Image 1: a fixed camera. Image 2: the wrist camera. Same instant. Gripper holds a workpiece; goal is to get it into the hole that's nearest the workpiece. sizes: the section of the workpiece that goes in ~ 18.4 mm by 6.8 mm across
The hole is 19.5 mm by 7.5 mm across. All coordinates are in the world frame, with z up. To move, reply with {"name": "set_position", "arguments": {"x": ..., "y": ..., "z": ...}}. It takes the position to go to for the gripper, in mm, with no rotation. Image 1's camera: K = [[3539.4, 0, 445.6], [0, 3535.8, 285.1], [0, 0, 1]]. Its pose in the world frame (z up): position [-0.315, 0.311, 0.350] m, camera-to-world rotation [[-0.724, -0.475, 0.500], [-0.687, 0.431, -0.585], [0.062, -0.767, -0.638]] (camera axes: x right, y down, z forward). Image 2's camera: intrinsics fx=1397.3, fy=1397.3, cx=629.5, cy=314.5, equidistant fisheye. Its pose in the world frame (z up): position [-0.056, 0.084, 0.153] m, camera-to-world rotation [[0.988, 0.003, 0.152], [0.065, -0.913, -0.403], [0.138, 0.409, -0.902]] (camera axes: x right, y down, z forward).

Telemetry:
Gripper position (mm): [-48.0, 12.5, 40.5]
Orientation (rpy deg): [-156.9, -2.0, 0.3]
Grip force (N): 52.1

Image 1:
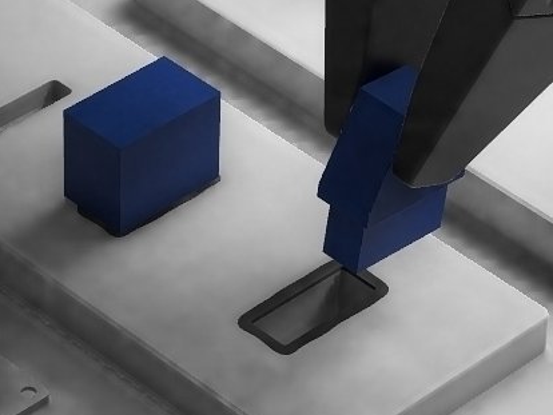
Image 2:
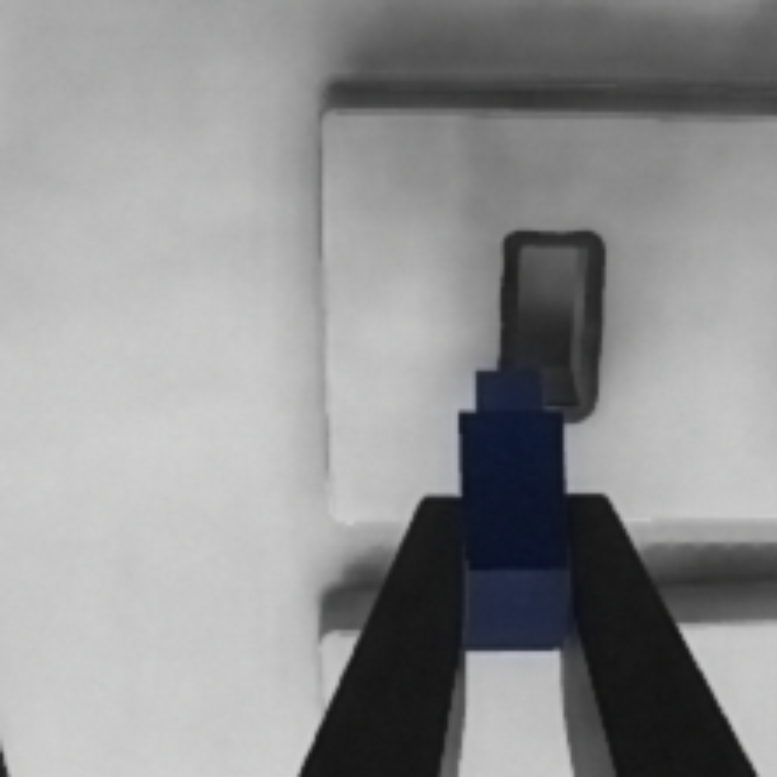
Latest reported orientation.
[-156.9, -2.0, 0.3]
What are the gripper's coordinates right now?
[-48.0, 12.5, 40.5]
